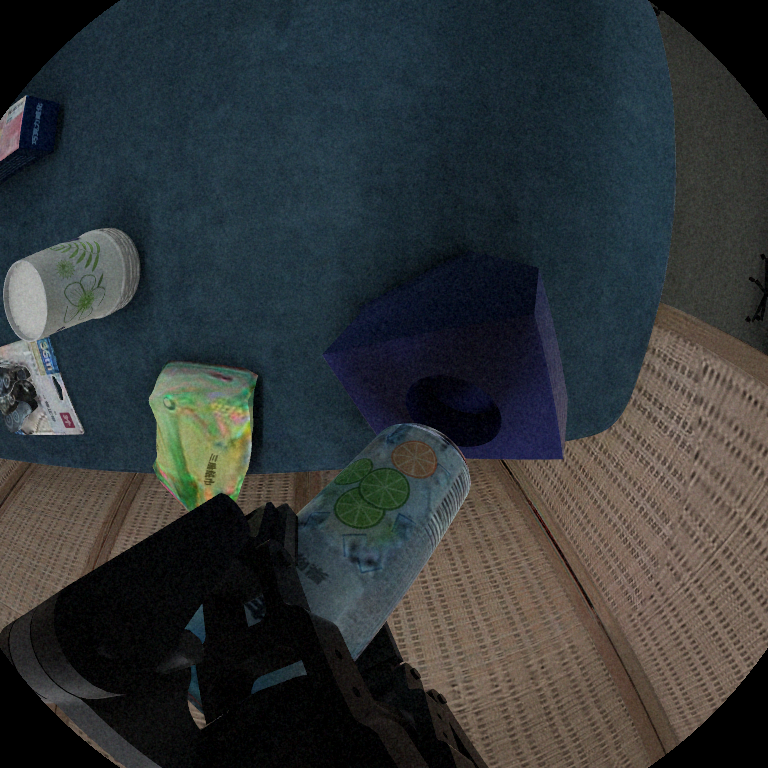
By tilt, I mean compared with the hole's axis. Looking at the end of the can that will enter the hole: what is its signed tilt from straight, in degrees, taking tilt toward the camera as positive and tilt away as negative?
-10.1°
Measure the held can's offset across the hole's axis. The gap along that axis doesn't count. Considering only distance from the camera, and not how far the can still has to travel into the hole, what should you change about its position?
Move it closer to the camera
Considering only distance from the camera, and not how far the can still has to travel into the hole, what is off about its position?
It is too far from the camera
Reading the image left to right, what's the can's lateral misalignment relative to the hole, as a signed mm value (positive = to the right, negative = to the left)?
-3.0 mm
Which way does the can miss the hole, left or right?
left
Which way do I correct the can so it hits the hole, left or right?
right
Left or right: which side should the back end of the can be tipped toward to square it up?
Right
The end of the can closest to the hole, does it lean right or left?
It leans right.
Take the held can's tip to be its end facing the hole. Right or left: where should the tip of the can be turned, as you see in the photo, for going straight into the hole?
left
